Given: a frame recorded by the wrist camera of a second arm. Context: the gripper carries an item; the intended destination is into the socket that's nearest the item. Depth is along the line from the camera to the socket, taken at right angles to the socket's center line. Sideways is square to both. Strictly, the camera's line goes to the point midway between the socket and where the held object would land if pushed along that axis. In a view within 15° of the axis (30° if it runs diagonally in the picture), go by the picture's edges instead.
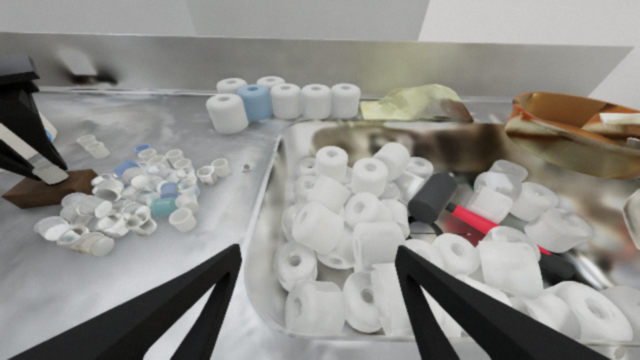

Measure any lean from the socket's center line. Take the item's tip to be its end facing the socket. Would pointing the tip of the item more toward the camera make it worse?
Yes
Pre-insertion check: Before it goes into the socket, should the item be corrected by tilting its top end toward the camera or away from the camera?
Its top end should be tilted 7° toward the camera.
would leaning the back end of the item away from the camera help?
no
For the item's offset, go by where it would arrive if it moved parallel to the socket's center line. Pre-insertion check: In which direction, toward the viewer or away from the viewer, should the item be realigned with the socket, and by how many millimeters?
Away from the viewer, 4.3 mm
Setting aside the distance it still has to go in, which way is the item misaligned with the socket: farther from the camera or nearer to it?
Nearer
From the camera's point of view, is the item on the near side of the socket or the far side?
The near side.
